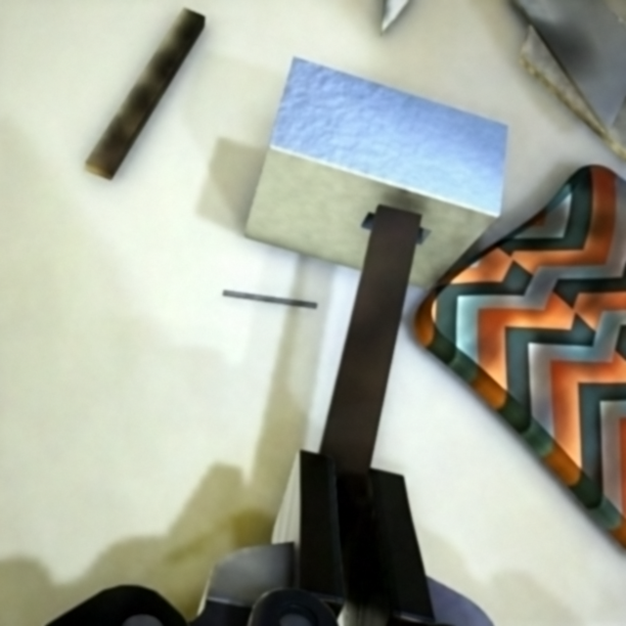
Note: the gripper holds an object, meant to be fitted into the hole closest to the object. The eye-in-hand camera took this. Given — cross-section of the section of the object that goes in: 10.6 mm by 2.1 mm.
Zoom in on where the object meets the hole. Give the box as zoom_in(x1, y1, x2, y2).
zoom_in(280, 120, 510, 350)
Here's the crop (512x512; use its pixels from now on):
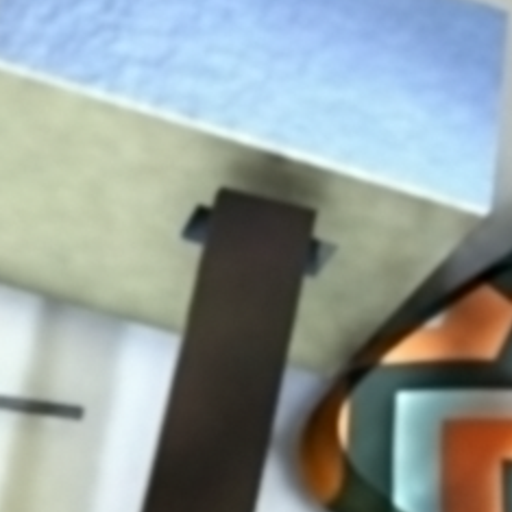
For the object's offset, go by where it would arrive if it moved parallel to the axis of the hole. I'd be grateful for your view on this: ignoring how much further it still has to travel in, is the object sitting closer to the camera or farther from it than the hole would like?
closer
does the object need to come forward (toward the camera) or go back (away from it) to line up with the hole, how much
back, 10.0 mm
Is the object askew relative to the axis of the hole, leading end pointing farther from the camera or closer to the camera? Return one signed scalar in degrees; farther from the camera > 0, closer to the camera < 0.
-6
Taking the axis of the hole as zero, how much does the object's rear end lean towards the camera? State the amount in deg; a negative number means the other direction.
-6
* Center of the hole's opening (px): [257, 241]
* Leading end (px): [266, 199]
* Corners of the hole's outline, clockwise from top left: [198, 203], [340, 245], [314, 278], [177, 237]
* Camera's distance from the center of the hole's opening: 17.0 cm
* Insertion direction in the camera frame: [0.19, -0.89, 0.41]
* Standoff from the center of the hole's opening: 1.1 mm
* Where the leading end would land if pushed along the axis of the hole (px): [268, 190]
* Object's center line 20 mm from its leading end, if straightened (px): [237, 370]
